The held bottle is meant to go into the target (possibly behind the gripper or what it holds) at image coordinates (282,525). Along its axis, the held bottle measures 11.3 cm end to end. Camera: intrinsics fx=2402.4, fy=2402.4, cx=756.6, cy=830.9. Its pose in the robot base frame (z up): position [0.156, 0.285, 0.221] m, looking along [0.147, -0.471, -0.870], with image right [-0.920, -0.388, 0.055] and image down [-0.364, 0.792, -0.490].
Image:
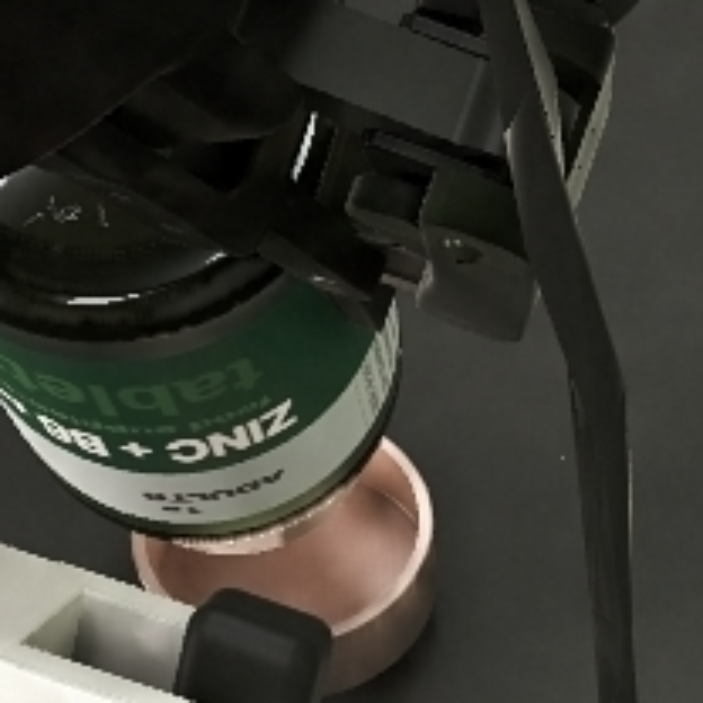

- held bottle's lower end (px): (234, 426)
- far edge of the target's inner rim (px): (260, 420)
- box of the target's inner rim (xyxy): [144, 419, 418, 638]
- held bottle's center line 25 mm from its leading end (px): (211, 369)
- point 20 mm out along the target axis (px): (269, 455)
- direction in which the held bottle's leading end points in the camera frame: [-0.06, 0.21, 0.98]
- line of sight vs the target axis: 37 degrees
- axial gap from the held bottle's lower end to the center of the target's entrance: 0.0150 m
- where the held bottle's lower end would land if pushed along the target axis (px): (245, 478)

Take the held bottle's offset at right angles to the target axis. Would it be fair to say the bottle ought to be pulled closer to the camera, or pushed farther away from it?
pulled

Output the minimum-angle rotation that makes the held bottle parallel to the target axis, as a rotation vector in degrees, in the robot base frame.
[16, 7, 0]

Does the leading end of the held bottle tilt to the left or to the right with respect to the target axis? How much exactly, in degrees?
4 degrees right

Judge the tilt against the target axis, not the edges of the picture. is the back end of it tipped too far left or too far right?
left

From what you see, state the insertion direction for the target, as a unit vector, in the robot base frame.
[0.00, 0.00, -1.00]

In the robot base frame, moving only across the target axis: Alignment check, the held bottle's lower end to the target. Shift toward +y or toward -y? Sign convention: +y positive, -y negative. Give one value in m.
0.0064

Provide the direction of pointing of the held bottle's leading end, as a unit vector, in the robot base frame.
[0.12, -0.27, -0.96]

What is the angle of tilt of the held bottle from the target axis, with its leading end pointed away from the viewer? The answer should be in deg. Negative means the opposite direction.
17

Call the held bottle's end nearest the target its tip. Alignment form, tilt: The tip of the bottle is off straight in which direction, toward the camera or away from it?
The tip is off straight by 17° away from the camera.
